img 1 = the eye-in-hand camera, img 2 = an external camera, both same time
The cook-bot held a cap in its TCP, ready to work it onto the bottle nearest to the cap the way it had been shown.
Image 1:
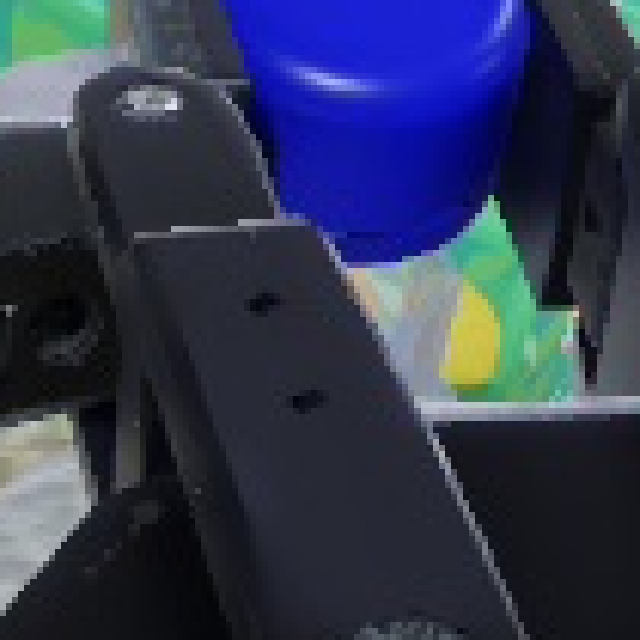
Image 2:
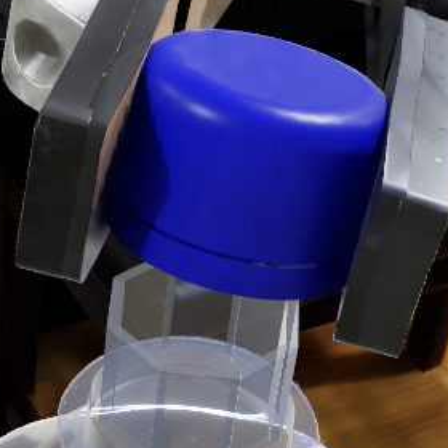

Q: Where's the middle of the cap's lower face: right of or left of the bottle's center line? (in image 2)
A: Right

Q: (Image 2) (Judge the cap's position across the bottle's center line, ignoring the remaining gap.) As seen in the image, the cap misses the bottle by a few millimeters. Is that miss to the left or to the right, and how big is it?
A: To the right, 2 mm

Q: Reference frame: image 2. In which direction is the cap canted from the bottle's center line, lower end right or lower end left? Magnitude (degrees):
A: Left, 5 deg

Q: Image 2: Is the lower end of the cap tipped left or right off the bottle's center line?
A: Left

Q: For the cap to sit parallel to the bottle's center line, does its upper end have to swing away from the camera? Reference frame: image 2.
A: No

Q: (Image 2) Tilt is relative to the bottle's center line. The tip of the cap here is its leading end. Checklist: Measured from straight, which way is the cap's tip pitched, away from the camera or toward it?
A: The tip is pitched 14° toward the camera.
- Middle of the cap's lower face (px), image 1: (339, 147)
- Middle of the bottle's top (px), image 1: (339, 255)
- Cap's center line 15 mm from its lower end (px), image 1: (359, 25)
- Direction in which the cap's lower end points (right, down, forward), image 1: [0.02, 0.72, 0.69]
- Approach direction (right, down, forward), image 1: [-0.05, 0.87, 0.49]
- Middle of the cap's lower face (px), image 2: (231, 238)
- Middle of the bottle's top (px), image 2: (205, 311)
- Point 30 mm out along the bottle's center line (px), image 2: (234, 97)
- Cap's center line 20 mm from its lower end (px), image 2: (273, 74)
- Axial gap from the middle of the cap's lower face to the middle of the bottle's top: 12 mm
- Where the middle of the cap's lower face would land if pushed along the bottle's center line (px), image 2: (220, 316)
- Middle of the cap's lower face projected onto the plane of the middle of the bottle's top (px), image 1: (320, 252)
